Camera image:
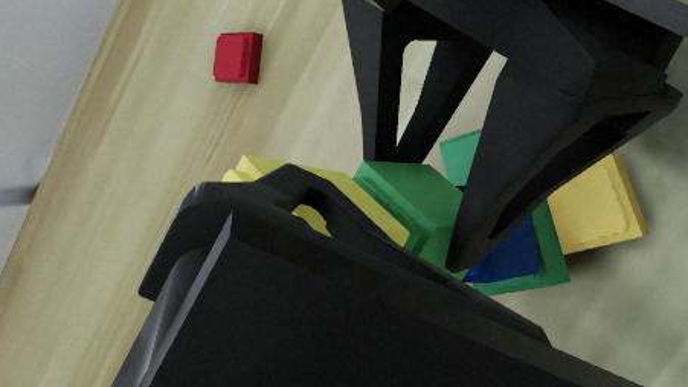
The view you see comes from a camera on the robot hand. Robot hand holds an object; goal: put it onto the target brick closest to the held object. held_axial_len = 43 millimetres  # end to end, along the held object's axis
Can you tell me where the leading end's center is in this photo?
(353, 248)
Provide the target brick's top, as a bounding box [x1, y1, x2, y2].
[313, 170, 415, 304]
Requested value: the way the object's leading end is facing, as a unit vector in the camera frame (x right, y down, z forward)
[0.76, 0.24, 0.60]
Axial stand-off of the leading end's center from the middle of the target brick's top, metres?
0.0035 m
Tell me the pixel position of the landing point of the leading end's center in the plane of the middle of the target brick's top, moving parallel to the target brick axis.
(361, 247)
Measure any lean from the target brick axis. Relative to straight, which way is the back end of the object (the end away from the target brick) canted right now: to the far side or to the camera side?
Far side
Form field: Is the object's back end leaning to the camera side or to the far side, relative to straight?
The back end leans 7° to the far side.
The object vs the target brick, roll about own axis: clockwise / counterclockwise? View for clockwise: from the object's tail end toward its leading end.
counterclockwise
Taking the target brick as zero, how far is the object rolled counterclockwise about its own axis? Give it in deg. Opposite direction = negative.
+6
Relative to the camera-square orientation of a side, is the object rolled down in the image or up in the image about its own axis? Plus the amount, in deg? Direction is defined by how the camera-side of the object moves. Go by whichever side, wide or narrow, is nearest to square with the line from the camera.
down, 31°
